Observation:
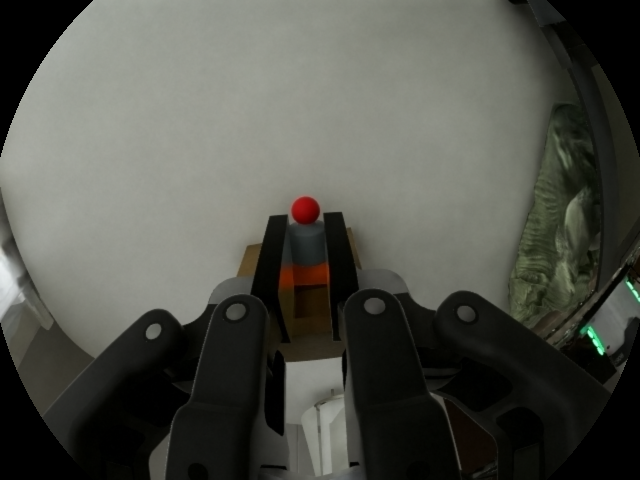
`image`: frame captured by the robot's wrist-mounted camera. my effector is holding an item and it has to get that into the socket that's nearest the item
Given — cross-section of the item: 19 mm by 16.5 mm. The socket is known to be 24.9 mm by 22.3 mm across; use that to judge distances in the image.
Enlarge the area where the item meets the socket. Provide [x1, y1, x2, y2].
[200, 170, 400, 370]
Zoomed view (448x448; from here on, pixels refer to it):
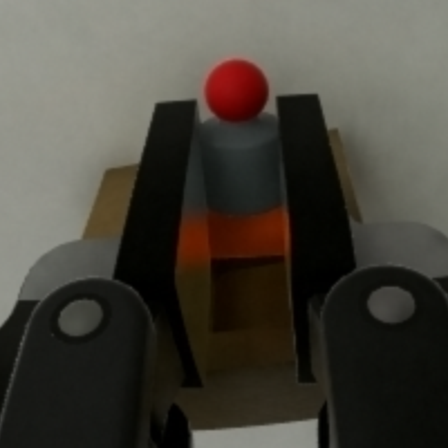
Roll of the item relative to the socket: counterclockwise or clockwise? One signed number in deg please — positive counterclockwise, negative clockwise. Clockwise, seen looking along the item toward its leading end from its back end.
0.0
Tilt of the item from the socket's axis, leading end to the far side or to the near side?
near side
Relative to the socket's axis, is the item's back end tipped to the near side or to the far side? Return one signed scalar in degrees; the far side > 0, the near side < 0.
5.0
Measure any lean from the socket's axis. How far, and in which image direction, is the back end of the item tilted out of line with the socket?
8.4° to the right
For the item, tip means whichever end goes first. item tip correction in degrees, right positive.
8.4
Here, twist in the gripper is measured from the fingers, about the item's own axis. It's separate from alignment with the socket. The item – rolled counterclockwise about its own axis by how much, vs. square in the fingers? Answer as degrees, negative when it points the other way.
-1.2
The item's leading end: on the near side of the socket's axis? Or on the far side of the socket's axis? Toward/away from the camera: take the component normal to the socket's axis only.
far side
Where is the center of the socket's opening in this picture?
(257, 270)
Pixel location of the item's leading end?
(249, 229)
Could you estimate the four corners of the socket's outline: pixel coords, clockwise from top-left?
(200, 232), (312, 214), (328, 317), (191, 335)
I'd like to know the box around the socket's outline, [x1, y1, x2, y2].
[191, 214, 328, 335]
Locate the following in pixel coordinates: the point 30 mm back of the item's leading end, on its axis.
(233, 66)
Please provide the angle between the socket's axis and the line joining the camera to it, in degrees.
43.8°
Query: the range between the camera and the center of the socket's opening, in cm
9.0 cm
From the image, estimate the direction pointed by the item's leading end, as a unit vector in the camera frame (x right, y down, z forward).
[0.06, 0.88, 0.47]
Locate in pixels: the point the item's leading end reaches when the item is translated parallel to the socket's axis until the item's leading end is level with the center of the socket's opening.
(255, 250)
